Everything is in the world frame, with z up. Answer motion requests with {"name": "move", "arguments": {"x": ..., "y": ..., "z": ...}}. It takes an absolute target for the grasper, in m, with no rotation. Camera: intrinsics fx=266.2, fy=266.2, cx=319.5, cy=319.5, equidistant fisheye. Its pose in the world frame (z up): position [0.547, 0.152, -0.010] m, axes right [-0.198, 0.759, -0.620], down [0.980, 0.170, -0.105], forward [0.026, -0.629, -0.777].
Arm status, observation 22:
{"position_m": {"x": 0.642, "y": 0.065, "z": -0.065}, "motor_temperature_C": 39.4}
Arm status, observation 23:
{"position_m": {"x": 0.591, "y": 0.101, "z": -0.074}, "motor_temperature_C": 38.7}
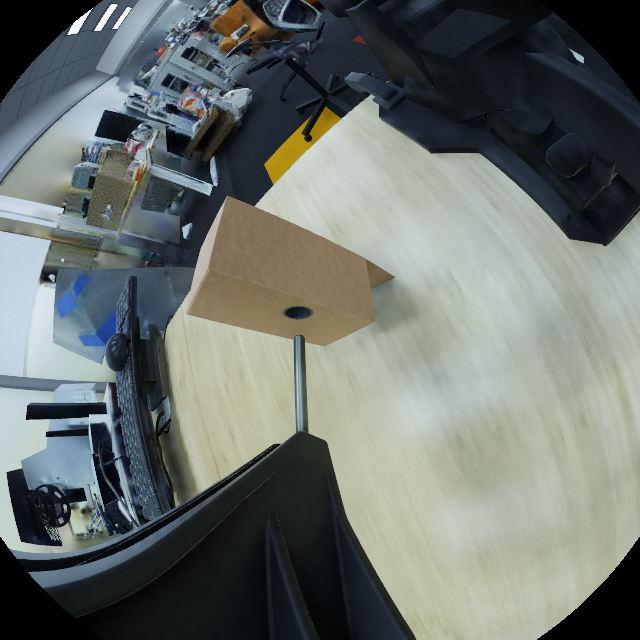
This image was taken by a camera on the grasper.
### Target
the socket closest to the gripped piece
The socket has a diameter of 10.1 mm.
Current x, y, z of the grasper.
{"x": 0.591, "y": 0.101, "z": -0.074}
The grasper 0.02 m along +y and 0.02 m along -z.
{"name": "move", "arguments": {"x": 0.591, "y": 0.121, "z": -0.094}}
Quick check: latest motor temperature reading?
38.7 C
